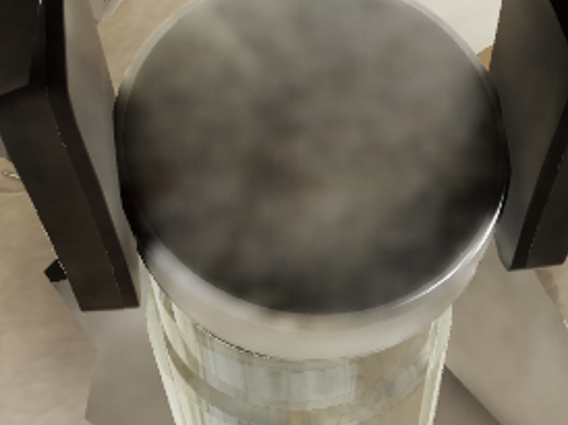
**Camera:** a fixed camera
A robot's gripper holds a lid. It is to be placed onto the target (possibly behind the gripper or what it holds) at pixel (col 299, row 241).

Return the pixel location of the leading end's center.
(314, 187)
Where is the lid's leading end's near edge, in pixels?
(320, 363)
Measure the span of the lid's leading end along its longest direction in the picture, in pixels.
368 px
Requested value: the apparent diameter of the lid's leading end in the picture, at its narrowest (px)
333 px
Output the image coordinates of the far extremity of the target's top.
(295, 130)
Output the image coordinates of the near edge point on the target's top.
(303, 372)
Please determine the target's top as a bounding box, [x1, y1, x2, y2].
[147, 131, 447, 370]
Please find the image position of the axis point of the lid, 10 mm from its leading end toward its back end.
(316, 149)
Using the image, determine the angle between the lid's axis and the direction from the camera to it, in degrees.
25 deg
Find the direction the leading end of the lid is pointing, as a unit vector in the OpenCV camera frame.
[-0.15, 0.27, 0.95]
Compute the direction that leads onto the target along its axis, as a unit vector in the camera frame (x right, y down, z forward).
[-0.10, 0.51, 0.86]
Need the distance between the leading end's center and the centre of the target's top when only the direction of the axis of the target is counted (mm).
10 mm
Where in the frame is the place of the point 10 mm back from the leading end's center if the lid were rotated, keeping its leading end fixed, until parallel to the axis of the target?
(312, 130)
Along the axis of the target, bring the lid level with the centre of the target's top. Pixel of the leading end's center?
(315, 237)
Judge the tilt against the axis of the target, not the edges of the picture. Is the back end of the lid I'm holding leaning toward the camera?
Yes.
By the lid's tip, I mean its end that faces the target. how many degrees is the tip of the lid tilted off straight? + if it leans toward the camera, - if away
-15°
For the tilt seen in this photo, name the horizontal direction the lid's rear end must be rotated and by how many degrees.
Left, 2°
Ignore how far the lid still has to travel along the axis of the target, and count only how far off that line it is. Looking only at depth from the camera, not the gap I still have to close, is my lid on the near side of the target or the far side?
It's on the far side.
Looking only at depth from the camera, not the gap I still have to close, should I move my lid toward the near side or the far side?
Toward the near side.
